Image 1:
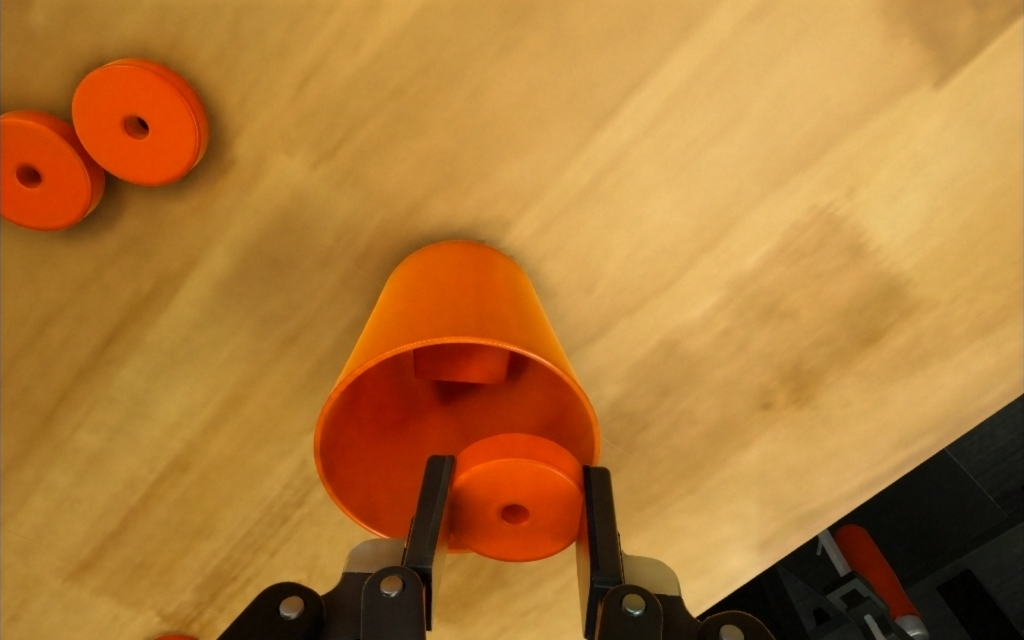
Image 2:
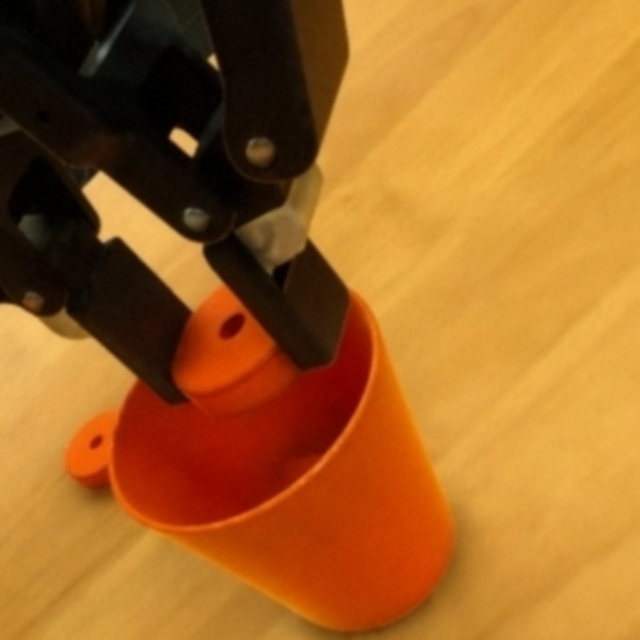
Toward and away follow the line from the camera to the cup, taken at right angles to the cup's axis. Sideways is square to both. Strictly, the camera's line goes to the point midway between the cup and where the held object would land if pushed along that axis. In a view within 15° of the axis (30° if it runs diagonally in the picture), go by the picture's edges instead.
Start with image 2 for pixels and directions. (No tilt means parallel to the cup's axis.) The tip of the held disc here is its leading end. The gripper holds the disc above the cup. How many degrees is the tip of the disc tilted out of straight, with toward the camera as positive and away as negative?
+3°
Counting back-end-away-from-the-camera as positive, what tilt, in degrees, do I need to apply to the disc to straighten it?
-3 degrees
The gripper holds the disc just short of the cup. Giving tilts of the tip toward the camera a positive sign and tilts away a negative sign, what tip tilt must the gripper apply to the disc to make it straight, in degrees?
-3°
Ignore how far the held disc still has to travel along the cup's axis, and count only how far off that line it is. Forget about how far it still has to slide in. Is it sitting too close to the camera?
Yes
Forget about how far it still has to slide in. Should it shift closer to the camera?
No
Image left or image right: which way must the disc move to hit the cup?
Image left
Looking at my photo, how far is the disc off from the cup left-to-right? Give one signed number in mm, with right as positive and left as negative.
+11.4 mm
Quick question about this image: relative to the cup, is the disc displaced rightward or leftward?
It's displaced rightward.
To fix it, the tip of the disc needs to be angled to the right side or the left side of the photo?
It needs to be angled to the left side.
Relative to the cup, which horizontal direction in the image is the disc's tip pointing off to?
Right
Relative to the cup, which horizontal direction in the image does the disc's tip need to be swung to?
Left
